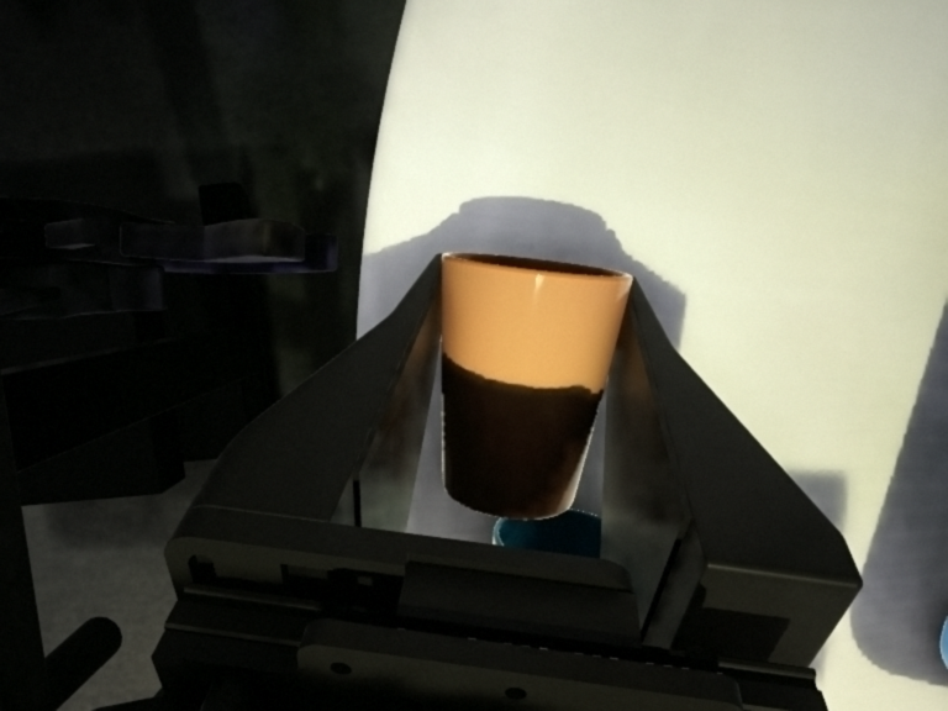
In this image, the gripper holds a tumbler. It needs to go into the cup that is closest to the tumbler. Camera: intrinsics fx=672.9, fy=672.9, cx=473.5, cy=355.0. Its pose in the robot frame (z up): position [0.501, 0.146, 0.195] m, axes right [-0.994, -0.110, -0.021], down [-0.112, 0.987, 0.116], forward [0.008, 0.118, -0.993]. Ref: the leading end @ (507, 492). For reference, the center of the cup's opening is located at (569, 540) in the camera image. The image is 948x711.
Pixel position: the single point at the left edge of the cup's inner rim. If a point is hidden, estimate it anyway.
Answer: (499, 527)

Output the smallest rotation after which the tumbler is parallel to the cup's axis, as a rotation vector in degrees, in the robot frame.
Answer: [-1, 0, -1]

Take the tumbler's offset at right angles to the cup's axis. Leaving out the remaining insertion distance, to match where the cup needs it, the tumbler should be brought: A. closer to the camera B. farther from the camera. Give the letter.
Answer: B

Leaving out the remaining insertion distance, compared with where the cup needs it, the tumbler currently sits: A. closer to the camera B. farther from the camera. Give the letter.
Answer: A

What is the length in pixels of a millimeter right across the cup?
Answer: 3.8

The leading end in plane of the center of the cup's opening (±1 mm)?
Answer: no

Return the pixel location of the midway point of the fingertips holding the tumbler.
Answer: (537, 288)

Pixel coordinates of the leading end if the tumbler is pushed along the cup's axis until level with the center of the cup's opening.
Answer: (496, 573)

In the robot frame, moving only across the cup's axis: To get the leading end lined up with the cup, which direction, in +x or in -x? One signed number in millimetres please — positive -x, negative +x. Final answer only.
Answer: 19.8

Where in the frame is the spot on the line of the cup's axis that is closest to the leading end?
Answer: (581, 467)

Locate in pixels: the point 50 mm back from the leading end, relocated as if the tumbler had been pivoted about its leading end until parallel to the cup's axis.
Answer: (538, 276)

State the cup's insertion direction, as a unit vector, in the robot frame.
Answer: [0.01, 1.00, -0.10]

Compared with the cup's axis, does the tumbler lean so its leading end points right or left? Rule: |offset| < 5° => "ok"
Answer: ok

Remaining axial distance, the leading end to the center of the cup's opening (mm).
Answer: 21.0 mm

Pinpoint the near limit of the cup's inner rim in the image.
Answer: (567, 576)

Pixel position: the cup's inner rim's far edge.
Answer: (570, 510)

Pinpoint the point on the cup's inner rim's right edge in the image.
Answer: (641, 553)
